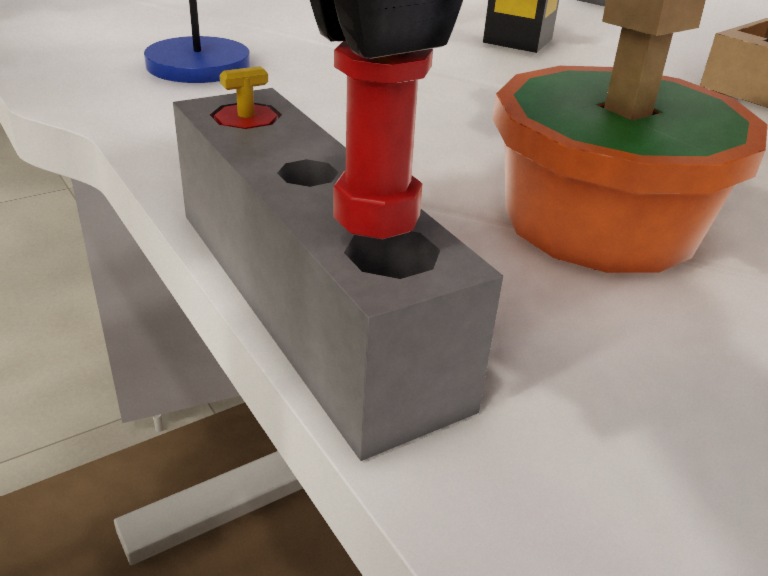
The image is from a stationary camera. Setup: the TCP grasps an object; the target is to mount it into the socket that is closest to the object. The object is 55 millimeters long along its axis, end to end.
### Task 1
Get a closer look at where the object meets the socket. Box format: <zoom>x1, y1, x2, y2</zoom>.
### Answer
<zoom>170, 10, 540, 380</zoom>
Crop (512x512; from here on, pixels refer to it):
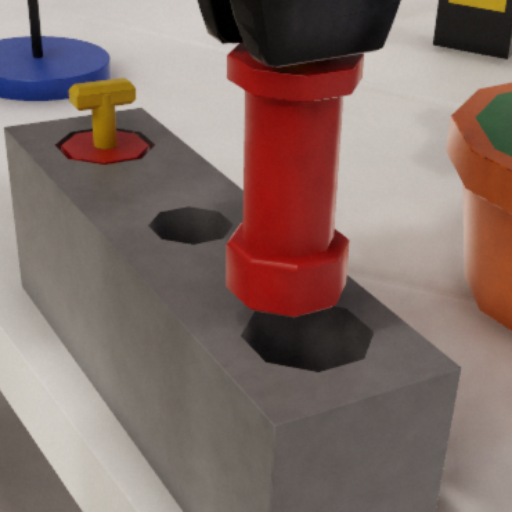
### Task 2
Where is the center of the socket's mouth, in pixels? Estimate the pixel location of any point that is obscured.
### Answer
(308, 334)
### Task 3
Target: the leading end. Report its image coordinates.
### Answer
(286, 289)
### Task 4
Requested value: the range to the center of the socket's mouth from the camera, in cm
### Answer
17.4 cm
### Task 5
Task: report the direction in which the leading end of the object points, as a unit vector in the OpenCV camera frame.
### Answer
[-0.04, 0.82, 0.57]
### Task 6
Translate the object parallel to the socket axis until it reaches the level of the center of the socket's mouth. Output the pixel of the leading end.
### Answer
(284, 323)
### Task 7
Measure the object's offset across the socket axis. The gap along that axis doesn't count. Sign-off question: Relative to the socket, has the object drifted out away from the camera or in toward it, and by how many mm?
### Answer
Out away from the camera, 2.9 mm
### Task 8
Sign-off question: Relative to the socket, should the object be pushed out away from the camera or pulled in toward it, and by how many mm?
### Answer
In toward the camera, 2.9 mm
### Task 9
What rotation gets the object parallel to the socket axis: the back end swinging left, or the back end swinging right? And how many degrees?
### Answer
Right, 1°
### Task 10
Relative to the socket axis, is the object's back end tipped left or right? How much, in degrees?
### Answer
Left, 1°
